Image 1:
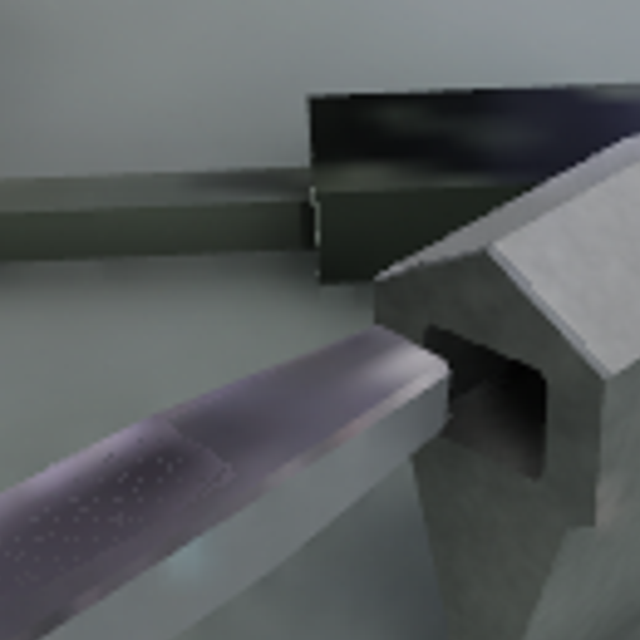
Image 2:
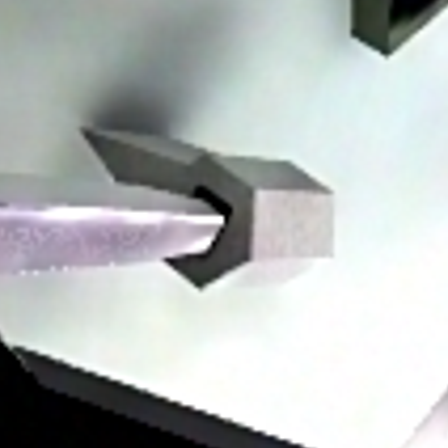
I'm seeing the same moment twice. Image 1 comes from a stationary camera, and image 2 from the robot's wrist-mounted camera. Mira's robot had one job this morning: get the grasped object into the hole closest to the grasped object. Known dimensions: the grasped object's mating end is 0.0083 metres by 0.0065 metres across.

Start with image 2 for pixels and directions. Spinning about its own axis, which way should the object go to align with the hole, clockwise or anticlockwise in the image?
It should go anticlockwise.
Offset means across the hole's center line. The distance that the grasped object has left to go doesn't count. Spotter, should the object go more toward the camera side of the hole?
No
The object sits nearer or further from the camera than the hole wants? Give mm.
Nearer, 4 mm.
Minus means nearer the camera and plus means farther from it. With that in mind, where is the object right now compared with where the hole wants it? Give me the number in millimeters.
-4 mm
